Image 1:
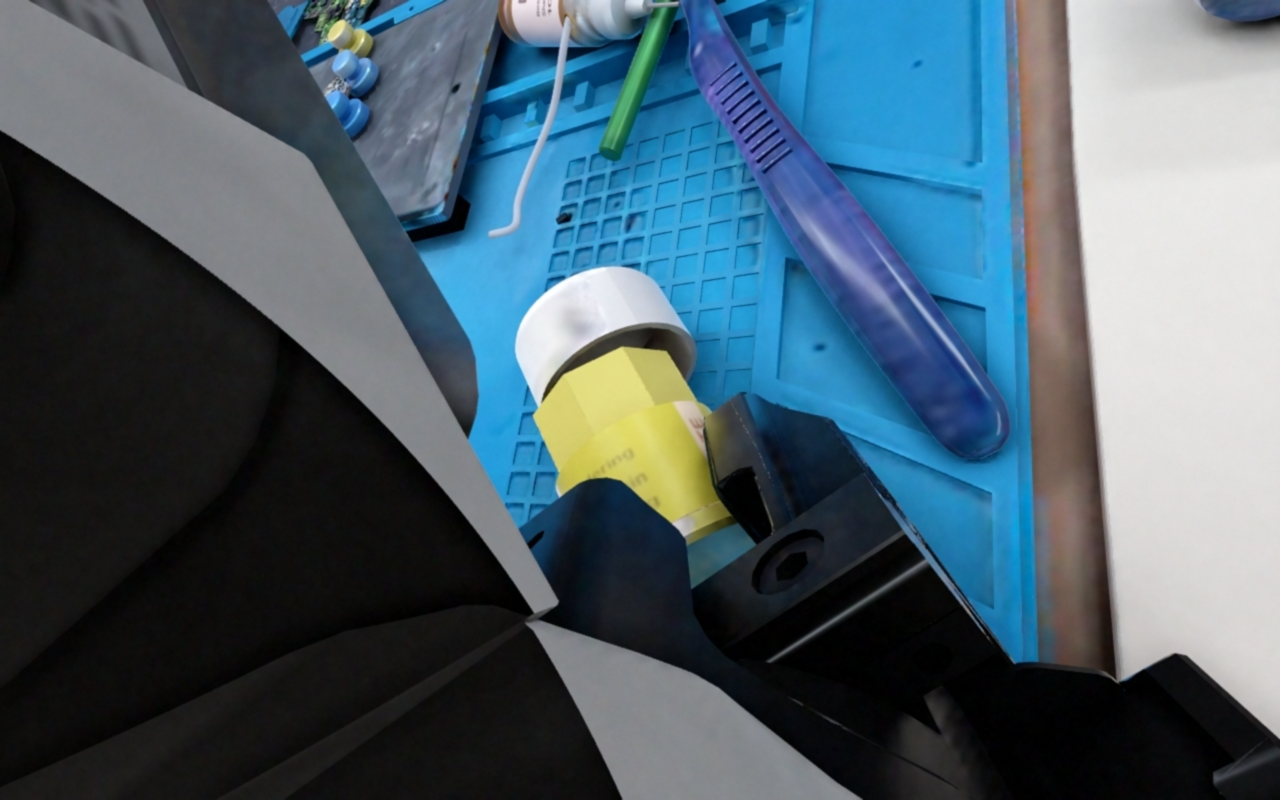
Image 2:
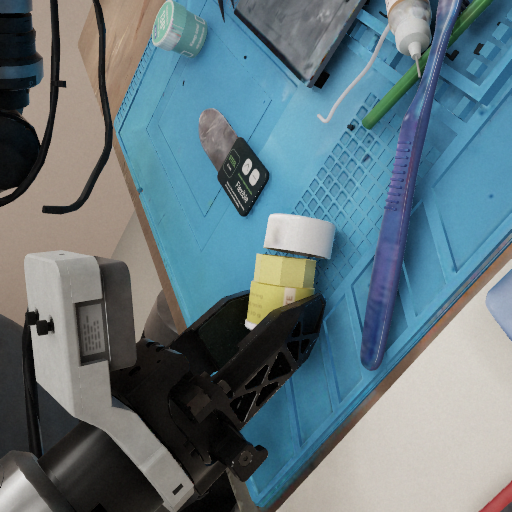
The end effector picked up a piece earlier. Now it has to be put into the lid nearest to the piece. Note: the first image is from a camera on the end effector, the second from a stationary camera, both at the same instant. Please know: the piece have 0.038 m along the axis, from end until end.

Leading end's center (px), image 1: (605, 397)
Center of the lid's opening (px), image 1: (621, 384)
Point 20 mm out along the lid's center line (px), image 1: (663, 462)
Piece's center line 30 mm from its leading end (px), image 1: (674, 527)
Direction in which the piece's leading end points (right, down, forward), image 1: [-0.44, -0.77, 0.46]
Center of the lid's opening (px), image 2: (296, 253)
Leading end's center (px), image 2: (286, 256)
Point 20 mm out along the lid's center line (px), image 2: (290, 291)
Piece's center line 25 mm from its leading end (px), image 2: (280, 305)
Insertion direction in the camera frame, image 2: [0.17, -0.98, 0.03]
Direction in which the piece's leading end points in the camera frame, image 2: [0.12, -0.99, -0.03]
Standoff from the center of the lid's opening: 2.8 mm
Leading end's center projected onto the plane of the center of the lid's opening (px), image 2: (287, 251)
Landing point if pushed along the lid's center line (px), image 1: (599, 386)

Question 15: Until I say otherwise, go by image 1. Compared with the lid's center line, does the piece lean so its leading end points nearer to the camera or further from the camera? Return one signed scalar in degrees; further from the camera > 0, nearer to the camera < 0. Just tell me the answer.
-5

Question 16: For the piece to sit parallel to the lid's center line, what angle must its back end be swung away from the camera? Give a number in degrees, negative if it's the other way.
-5

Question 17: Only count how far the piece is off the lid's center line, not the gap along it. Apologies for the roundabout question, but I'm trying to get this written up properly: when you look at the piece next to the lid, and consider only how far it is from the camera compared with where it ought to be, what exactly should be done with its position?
Move it farther from the camera

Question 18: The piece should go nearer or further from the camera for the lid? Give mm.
Further, 3.0 mm.

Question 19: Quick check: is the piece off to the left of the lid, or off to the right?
It's off to the left.

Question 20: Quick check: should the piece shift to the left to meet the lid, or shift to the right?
It should shift to the right.
